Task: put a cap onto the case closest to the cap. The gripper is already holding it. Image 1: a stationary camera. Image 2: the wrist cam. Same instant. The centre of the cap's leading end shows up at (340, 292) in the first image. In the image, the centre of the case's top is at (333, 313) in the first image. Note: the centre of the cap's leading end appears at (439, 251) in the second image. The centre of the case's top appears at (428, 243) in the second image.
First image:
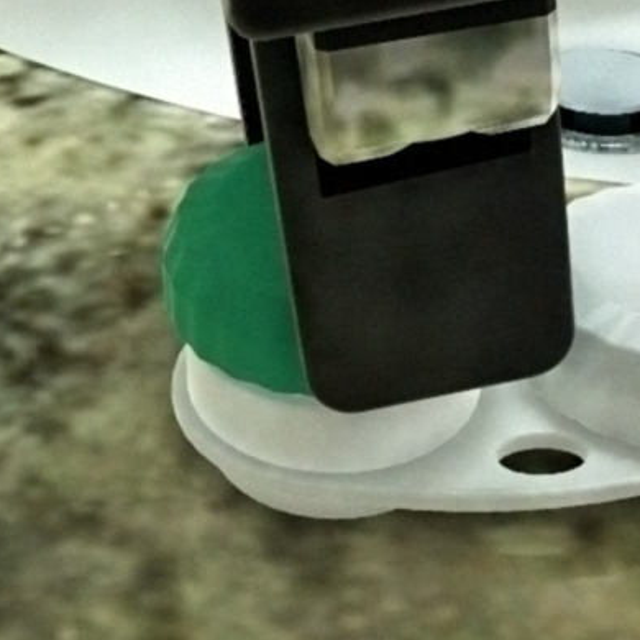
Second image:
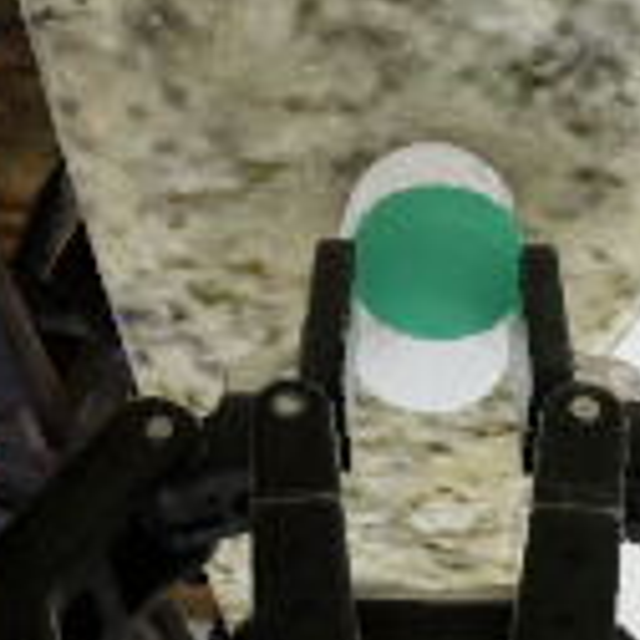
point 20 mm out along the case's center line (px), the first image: (334, 122)
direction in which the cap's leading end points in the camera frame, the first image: [0.06, 0.83, 0.55]
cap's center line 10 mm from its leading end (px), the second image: (435, 290)
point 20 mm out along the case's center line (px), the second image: (417, 326)
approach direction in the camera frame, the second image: [0.10, -0.66, 0.75]
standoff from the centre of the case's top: 0.7 mm
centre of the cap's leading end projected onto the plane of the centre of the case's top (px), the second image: (439, 248)
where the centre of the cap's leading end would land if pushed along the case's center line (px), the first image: (340, 299)
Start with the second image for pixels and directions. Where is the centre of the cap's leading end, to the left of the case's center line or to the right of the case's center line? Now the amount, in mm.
right, 2.1 mm
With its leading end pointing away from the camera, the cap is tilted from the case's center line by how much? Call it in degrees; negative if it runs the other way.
+1
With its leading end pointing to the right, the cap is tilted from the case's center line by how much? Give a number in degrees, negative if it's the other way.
-1
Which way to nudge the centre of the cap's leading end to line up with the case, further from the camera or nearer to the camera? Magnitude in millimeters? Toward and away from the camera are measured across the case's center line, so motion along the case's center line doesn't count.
nearer, 0.8 mm
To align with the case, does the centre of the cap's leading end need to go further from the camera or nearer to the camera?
nearer
